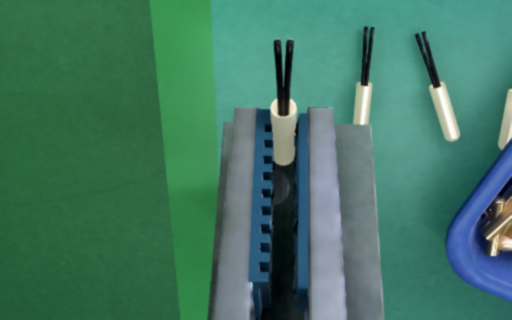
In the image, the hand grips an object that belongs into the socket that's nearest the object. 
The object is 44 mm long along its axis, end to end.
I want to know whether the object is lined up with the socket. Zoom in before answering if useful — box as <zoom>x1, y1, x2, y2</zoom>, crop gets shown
<zoom>180, 90, 360, 270</zoom>
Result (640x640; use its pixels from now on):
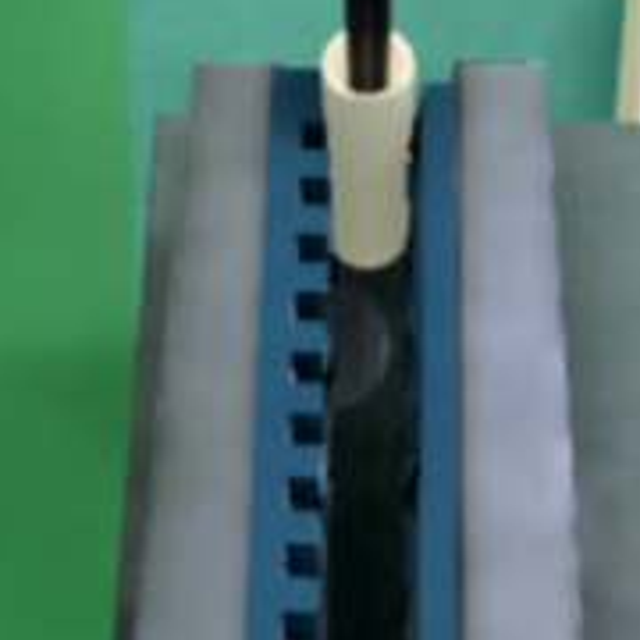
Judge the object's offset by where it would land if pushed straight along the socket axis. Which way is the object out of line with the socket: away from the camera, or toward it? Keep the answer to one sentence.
It is out of line away from the camera.
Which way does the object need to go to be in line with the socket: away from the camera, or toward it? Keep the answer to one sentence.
It needs to go toward the camera.
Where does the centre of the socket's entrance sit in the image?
(317, 345)
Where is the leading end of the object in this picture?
(367, 242)
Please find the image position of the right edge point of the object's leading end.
(407, 241)
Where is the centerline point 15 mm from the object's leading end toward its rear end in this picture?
(367, 129)
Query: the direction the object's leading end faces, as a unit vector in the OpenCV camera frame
[0.04, 0.49, 0.87]
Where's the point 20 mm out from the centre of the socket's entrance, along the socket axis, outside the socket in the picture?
(314, 219)
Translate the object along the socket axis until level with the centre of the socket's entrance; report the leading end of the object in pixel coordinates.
(365, 320)
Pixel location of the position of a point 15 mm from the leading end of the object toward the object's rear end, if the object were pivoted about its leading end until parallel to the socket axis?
(370, 132)
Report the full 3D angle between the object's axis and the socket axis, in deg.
1
